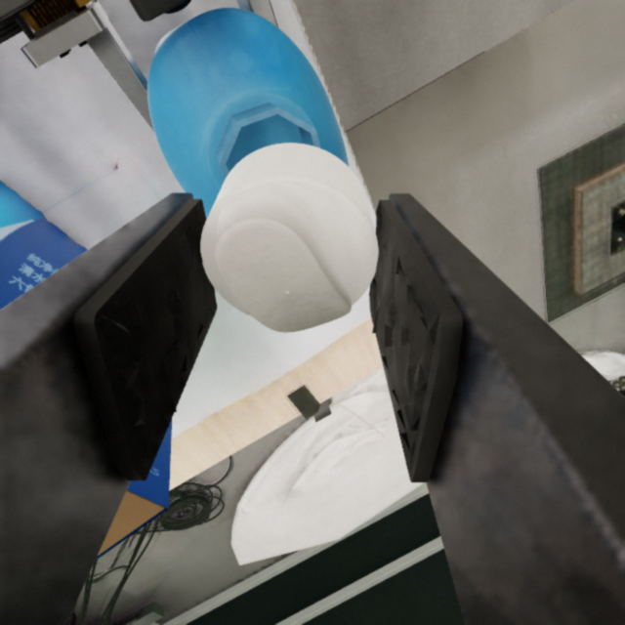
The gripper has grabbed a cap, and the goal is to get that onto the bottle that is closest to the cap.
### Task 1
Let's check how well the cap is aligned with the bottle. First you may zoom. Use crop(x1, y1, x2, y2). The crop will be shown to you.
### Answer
crop(150, 0, 510, 360)
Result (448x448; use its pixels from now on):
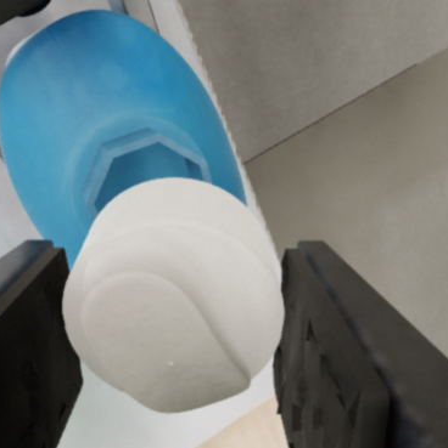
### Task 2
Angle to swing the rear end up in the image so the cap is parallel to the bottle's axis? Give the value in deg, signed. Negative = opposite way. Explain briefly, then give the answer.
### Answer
Leading end at (178, 272)
20 mm back along its center line: (172, 343)
If it were straight, that would be at (211, 319)
The difference has a component of 22.6 px down in the image
At about 6.53 px/mm, that's 22.6 / 6.53 = 3.5 mm
Its rear end leans asin(3.5 / 20) = 10° that way, so its leading end points up in the image
Final answer: 10
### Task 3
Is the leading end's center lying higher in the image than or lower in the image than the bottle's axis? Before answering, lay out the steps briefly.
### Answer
Leading end at (178, 272), bottle at (154, 207)
Gap along the axis ≈ 22.3 mm
Pushed straight on, it lands at (152, 237)
Its miss has a component of 29.3 px down in the image
Scale that way ≈ 5.05 px/mm
Offset = 29.3 / 5.05 = 5.8 mm
Final answer: Lower
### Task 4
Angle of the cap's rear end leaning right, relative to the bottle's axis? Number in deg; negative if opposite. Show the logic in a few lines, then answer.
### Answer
Leading end at (178, 272)
20 mm back along its center line: (172, 343)
If it were straight, that would be at (211, 319)
The difference has a component of 38.2 px left
At about 7.04 px/mm, that's 38.2 / 7.04 = 5.4 mm
Its rear end leans asin(5.4 / 20) = 16° that way, so its leading end points right
Final answer: -16
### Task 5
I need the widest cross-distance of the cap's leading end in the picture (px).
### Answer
188 px
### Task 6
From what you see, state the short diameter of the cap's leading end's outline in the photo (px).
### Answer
167 px
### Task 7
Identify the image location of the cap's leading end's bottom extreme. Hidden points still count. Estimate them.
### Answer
(180, 346)
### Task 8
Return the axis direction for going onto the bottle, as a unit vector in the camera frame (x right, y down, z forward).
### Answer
[-0.27, -0.51, 0.82]
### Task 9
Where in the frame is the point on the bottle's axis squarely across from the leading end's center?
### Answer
(181, 237)
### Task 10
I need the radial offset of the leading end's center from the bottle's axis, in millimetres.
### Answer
5.9 mm
